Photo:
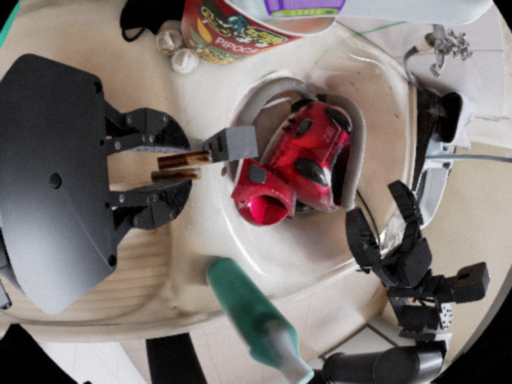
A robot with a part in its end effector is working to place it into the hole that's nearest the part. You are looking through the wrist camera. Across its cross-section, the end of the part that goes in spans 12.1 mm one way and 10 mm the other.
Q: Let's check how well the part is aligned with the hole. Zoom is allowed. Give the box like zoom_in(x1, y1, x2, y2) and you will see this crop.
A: zoom_in(150, 120, 250, 220)
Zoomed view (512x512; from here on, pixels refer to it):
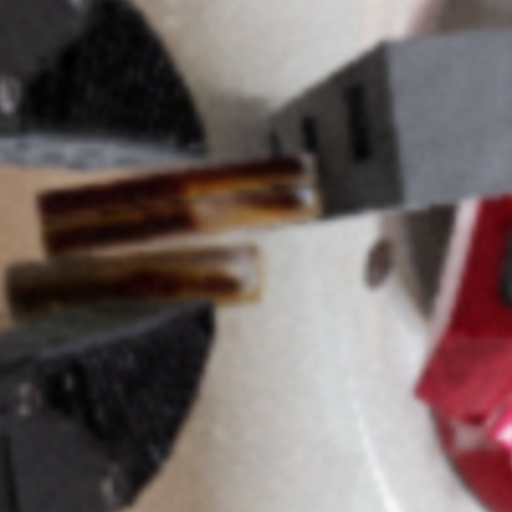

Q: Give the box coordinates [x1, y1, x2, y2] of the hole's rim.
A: [300, 108, 322, 179]

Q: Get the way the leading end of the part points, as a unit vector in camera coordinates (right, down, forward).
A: [0.90, -0.17, 0.41]

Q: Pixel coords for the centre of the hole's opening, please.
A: (311, 144)

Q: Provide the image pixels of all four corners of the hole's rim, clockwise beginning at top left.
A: (300, 116), (313, 108), (322, 174), (309, 179)

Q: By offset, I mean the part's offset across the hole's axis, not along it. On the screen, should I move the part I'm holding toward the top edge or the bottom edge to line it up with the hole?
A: top

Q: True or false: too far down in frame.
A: True

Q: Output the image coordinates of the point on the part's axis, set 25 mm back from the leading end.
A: (188, 204)

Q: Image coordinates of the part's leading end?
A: (313, 187)

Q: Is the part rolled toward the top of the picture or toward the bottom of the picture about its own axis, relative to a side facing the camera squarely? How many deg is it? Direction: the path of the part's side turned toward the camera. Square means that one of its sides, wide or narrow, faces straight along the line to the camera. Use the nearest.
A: Unclear from this view: somewhere between 12° up and 27° down. A closer look or another angle would help.

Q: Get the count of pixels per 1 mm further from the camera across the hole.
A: 1.2

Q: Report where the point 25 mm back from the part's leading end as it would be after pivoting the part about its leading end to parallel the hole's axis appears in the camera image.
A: (188, 205)

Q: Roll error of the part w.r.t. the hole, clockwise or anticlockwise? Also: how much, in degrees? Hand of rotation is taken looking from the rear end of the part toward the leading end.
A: Can't tell exactly from this view: probably between 13° clockwise and 26° anticlockwise. A closer look or another angle would help.

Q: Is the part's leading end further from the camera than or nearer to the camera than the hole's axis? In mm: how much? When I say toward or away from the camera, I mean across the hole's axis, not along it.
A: Can't tell exactly from this view: somewhere between 15.0 mm nearer and 2.0 mm further. A closer look or another angle would help.

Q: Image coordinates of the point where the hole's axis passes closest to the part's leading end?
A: (299, 146)

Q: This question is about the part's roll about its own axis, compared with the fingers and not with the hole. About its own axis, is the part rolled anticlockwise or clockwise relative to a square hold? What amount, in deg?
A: Hard to tell from this view: probably between 14° clockwise and 25° anticlockwise. I'd look again from closer, or from another side.

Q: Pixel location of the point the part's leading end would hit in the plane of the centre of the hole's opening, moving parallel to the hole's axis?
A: (325, 185)
